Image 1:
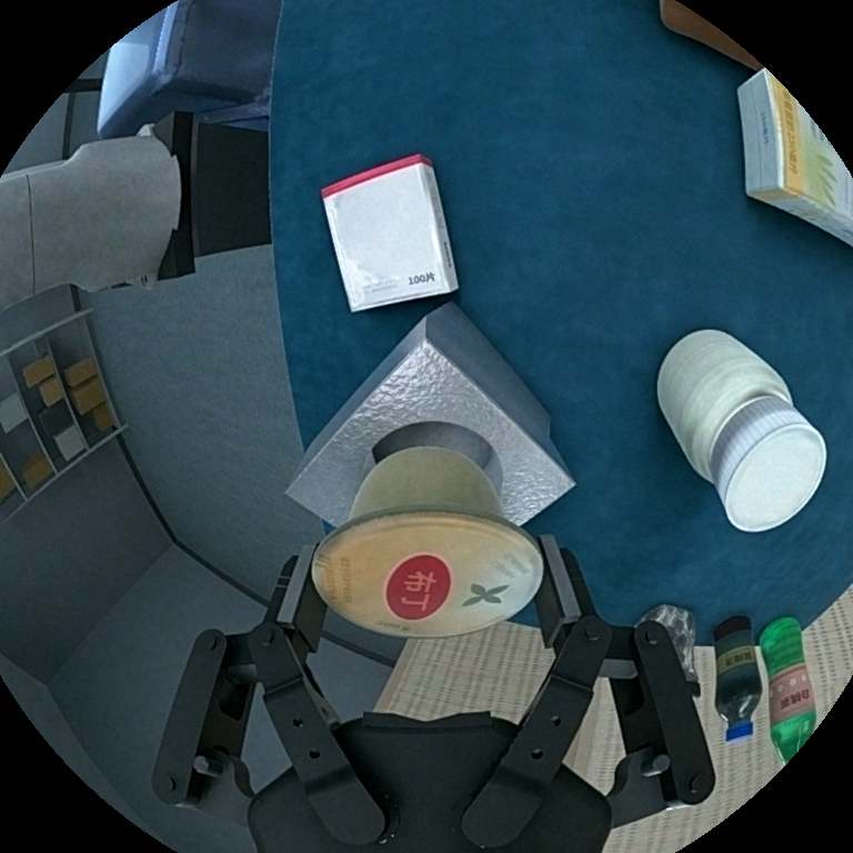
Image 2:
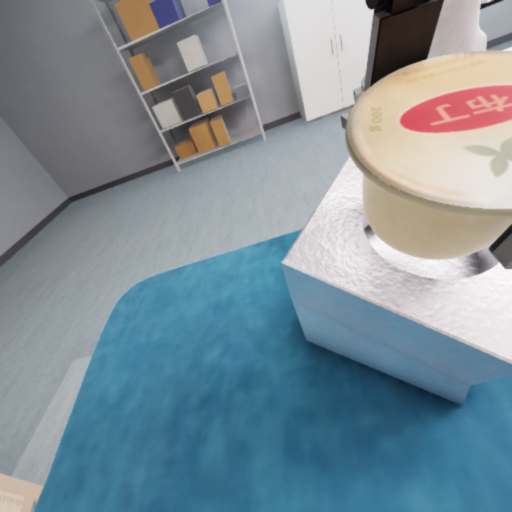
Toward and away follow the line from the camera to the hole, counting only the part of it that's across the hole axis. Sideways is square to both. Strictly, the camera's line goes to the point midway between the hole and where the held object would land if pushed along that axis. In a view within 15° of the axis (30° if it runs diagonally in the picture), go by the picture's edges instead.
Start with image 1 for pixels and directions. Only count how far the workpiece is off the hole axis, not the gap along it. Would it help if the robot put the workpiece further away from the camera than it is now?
No
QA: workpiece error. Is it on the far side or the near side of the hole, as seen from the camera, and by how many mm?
Far side, 2.7 mm
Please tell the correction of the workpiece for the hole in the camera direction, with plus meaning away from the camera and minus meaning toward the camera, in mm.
-2.7 mm
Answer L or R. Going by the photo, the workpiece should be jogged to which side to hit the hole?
R
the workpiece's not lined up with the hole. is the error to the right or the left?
to the left
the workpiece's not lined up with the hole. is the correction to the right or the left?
to the right
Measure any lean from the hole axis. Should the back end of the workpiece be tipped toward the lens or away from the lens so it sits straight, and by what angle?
Toward the lens, 1.5°
